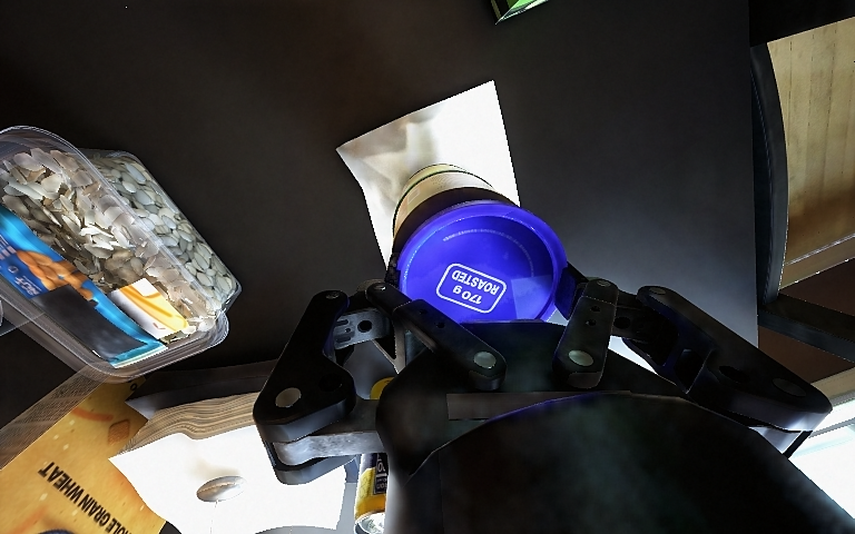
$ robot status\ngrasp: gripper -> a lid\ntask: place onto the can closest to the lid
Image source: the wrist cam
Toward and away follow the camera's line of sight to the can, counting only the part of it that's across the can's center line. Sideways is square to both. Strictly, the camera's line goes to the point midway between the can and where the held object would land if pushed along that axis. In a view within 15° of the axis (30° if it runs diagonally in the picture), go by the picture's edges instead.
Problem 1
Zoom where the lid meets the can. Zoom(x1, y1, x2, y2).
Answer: zoom(380, 80, 700, 400)
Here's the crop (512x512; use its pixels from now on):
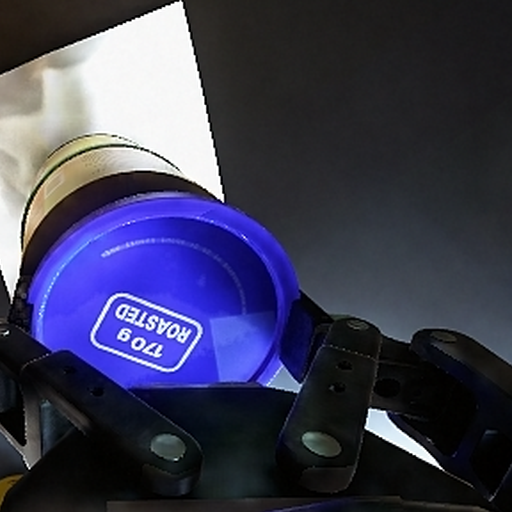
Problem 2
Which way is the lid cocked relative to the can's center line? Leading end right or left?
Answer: Right
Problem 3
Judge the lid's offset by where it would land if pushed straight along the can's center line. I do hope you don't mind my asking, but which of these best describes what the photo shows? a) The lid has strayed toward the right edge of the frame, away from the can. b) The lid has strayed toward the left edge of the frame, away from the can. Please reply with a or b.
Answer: a
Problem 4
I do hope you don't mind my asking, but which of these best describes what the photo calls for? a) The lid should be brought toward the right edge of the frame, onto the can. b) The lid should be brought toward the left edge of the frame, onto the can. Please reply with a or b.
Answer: b
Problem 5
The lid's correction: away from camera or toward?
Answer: Toward the camera.
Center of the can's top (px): [134, 287]
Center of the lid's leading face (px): [156, 322]
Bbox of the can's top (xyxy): [19, 170, 247, 381]
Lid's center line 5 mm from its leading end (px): [159, 330]
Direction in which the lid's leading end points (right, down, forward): [-0.02, -0.45, 0.89]
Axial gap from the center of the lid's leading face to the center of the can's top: 17 mm
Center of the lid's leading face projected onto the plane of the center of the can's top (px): [146, 299]
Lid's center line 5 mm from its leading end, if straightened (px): [160, 329]
